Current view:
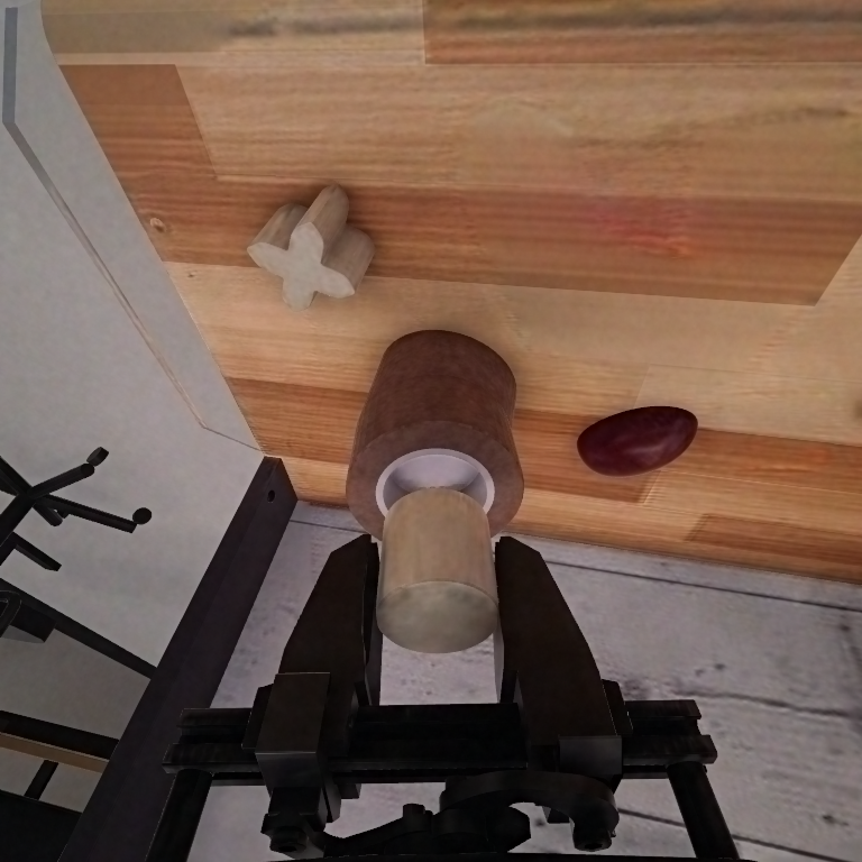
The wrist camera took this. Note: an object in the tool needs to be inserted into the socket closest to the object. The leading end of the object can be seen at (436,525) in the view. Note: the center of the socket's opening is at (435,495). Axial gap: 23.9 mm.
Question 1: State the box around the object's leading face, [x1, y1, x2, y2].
[384, 486, 488, 559]
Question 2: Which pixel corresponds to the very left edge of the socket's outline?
(383,497)
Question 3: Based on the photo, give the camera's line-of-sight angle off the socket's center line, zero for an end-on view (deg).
43°
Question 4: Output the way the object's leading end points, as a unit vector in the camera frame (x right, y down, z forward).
[-0.01, -0.58, 0.82]
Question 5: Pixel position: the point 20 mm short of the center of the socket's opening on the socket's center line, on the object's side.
(436,541)
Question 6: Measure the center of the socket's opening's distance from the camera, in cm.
16.4 cm
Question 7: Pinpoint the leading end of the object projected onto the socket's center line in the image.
(437,551)
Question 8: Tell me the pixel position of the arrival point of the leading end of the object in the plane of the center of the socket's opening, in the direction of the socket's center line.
(434,470)
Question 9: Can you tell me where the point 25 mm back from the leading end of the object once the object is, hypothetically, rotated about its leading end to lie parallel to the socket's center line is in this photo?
(439,602)
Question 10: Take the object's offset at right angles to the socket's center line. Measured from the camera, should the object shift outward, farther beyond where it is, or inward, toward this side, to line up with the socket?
Outward
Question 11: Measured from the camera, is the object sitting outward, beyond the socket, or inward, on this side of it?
Inward
